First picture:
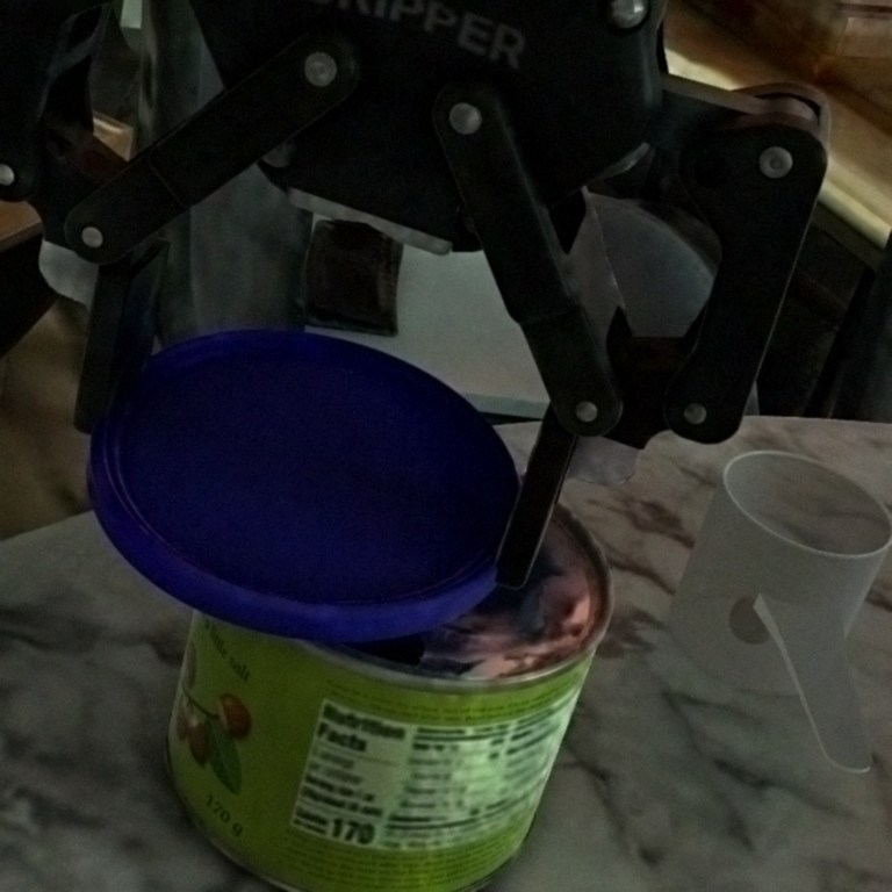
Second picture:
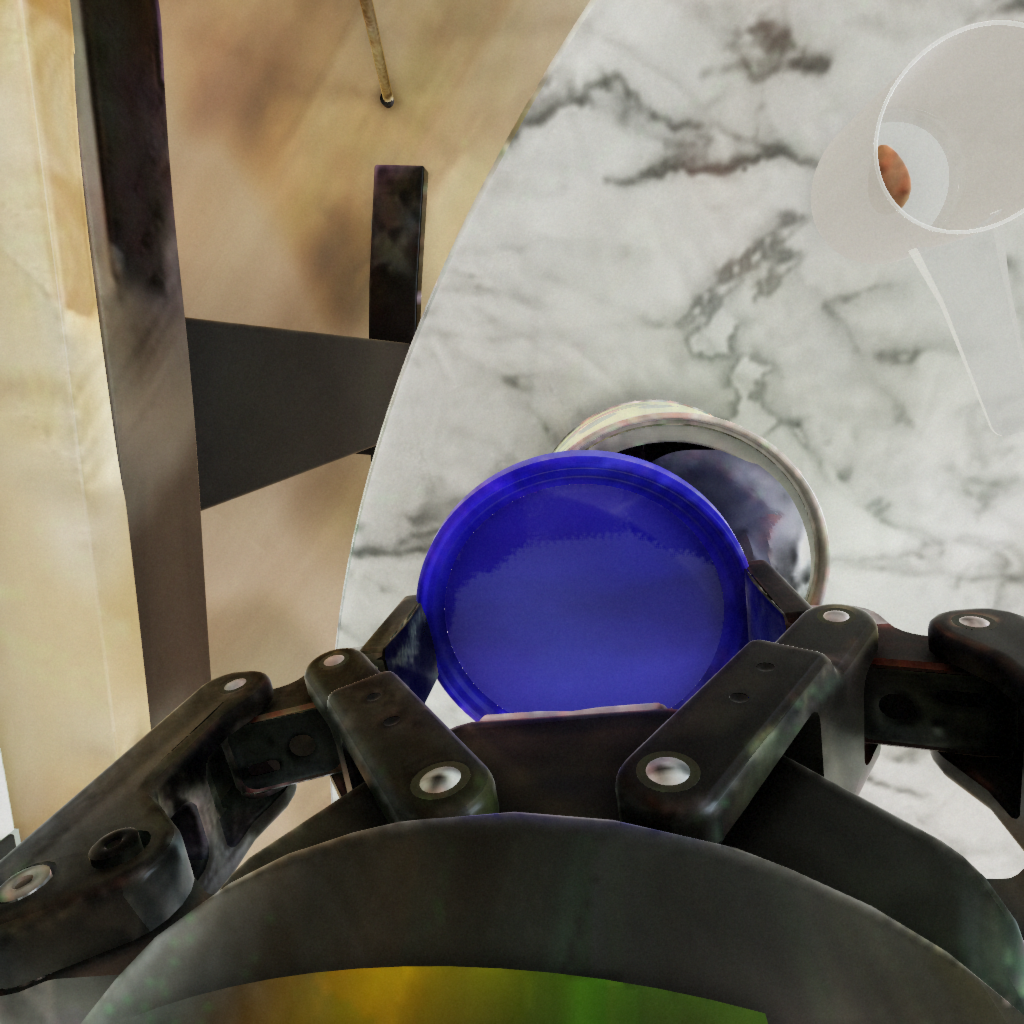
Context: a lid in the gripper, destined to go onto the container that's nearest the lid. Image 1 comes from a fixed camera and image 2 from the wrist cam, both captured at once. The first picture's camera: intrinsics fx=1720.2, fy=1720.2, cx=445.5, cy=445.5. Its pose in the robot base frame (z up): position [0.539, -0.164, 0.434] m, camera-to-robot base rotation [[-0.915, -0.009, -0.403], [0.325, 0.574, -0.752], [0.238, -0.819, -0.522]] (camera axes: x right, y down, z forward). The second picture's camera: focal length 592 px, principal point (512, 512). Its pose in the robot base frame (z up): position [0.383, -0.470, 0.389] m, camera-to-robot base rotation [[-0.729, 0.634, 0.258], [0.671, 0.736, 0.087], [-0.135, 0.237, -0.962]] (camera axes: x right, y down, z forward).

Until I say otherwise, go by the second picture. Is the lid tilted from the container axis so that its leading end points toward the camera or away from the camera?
Toward
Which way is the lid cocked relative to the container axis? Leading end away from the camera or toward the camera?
Toward
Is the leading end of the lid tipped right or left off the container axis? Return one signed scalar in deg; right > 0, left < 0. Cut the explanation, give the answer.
-1
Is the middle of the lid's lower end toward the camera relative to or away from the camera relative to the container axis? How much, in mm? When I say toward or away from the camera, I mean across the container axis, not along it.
6 mm away
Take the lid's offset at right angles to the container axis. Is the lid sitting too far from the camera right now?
Yes
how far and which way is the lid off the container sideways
24 mm left
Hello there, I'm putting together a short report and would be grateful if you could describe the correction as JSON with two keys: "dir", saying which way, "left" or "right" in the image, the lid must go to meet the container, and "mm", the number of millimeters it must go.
{"dir": "right", "mm": 24}
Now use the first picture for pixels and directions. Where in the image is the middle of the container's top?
(416, 544)
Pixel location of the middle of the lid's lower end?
(307, 486)
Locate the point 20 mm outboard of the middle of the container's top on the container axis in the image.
(440, 464)
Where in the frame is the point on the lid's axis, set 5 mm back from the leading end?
(311, 467)
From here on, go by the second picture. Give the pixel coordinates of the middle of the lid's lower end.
(580, 610)
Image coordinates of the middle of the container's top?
(665, 569)
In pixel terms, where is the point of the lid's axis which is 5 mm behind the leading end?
(580, 620)
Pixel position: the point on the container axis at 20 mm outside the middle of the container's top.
(675, 597)
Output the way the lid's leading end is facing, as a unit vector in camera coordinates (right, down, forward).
[0.10, -0.33, 0.94]
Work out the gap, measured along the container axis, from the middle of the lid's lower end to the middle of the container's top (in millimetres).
9
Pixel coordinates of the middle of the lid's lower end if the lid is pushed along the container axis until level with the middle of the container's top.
(581, 598)
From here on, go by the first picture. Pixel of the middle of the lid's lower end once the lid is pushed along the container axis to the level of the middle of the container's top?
(298, 521)
